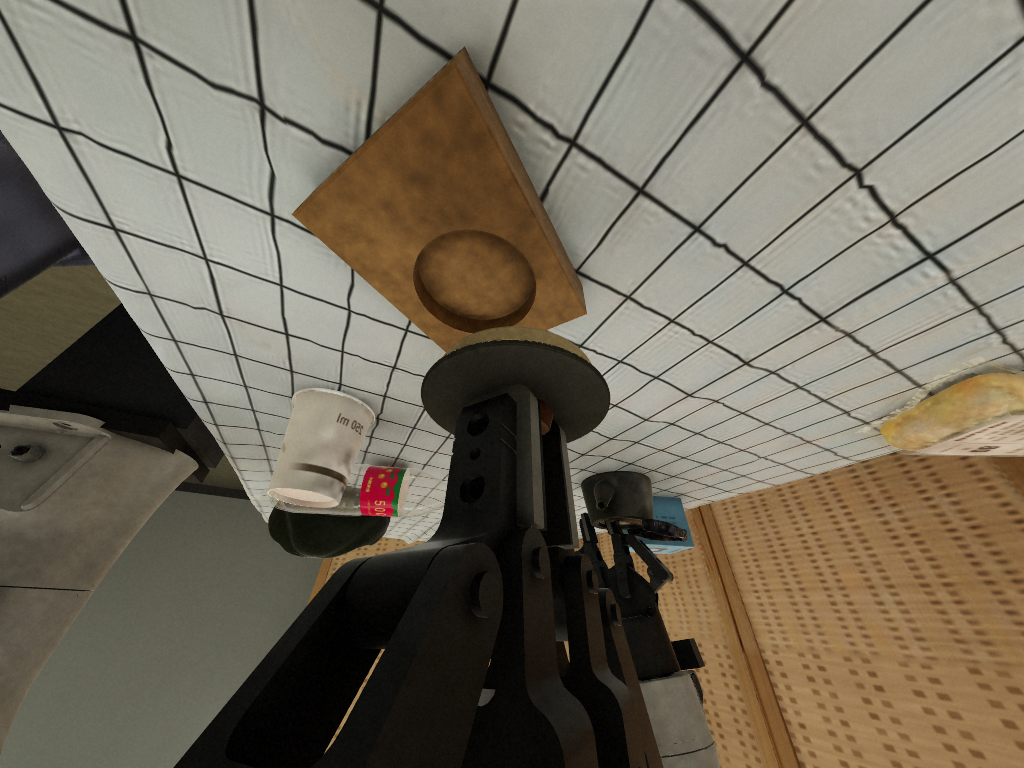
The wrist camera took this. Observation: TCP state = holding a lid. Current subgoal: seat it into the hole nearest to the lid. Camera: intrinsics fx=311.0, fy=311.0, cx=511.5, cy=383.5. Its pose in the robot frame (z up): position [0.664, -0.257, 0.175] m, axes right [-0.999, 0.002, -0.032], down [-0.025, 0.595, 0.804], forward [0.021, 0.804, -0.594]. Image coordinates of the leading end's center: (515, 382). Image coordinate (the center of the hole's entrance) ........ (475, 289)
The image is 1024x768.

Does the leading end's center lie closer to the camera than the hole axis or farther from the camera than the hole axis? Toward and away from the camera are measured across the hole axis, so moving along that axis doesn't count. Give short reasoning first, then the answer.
Leading end at (515, 382), hole at (475, 289)
Gap along the axis ≈ 67.2 mm
Pushed straight in, it lands at (519, 269)
Its miss has a component of 26.3 px closer to the camera
Scale that way ≈ 1.75 px/mm
Offset = 26.3 / 1.75 = 15.0 mm
=> Closer

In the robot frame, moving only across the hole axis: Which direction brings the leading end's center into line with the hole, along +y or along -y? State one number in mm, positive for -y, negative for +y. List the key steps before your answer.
Move right ≈ -20.4 mm, along [-0.99, 0.13, 0.00]
Move farther from the camera ≈ 15.0 mm, along [0.13, 0.99, 0.00]
y: -20.4 × 0.13 + 15.0 × 0.99 = 12.2 mm
=> -12.2

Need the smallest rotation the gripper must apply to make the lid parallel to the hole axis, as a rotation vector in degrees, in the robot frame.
[-1, -1, 0]

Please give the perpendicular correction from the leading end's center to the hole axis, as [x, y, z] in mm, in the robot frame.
[22.1, 12.3, 0.0]

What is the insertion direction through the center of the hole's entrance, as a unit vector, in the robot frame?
[0.00, 0.00, -1.00]

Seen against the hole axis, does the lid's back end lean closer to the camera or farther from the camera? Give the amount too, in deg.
Closer, 1 degree

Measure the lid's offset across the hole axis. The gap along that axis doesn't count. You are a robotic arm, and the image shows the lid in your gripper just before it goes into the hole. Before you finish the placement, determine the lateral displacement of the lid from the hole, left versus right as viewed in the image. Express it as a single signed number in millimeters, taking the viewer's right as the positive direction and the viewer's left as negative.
+20.4 mm

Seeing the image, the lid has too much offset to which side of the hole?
The right

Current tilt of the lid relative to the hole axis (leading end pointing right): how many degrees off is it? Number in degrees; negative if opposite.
1
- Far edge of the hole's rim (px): (473, 333)
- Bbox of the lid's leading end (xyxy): [438, 324, 594, 421]
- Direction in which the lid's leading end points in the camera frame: [0.05, -0.79, 0.61]
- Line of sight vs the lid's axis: 52 degrees
